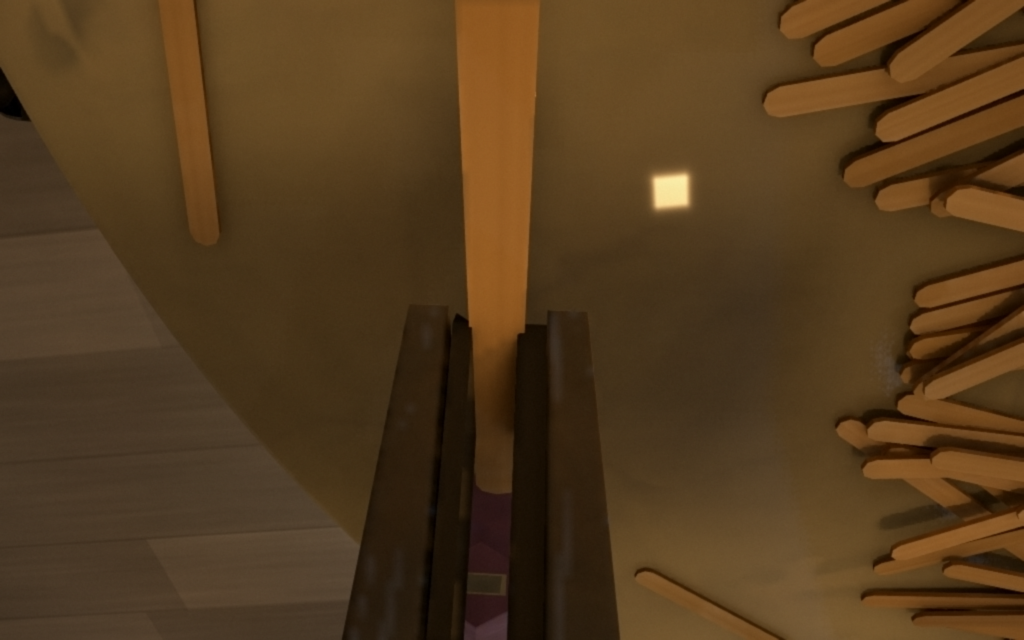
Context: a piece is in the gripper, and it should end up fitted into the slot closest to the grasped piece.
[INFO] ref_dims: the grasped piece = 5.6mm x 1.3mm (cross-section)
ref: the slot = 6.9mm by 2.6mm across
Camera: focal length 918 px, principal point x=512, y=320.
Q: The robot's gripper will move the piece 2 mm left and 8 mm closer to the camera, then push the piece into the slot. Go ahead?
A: No. Tilt the piece's back end 4° closer to the camera, pivoting on its leading end. Then make that move, and guide it straight in.

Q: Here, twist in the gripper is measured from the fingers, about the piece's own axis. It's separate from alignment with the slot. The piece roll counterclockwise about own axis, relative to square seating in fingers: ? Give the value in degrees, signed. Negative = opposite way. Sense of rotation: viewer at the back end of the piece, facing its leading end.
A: -1

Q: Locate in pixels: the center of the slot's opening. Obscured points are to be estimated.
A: x=478, y=583

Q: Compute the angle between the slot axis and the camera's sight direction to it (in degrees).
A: 14°

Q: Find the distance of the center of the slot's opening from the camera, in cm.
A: 14.6 cm

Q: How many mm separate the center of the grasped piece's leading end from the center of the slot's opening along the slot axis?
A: Can't tell exactly from nearly end-on: roughly 10 to 26 mm. A look from the side would help.

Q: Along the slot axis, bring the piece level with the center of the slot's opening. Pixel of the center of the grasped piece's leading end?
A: x=494, y=533

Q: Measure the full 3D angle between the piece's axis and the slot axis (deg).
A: 4°
